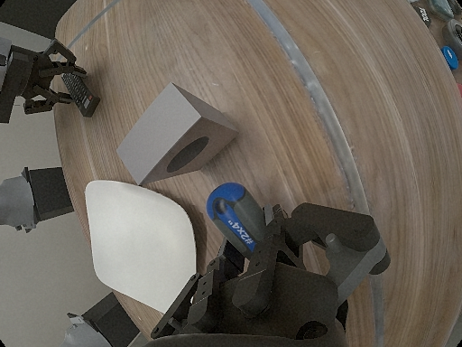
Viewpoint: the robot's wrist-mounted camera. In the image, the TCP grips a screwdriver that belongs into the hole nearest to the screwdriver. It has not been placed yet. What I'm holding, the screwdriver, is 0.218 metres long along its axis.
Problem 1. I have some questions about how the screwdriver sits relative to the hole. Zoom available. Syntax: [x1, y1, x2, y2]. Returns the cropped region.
[130, 110, 310, 290]
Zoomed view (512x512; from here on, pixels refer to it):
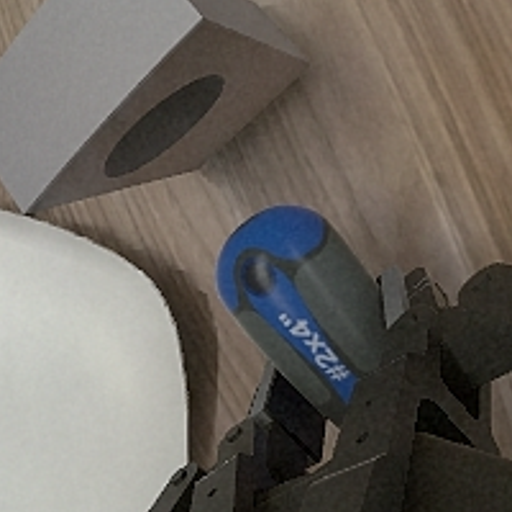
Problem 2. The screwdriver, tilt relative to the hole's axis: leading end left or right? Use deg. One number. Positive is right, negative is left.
1
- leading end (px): (244, 222)
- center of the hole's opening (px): (165, 127)
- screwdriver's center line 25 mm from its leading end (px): (299, 292)
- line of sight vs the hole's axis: 74 degrees
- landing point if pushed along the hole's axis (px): (168, 128)
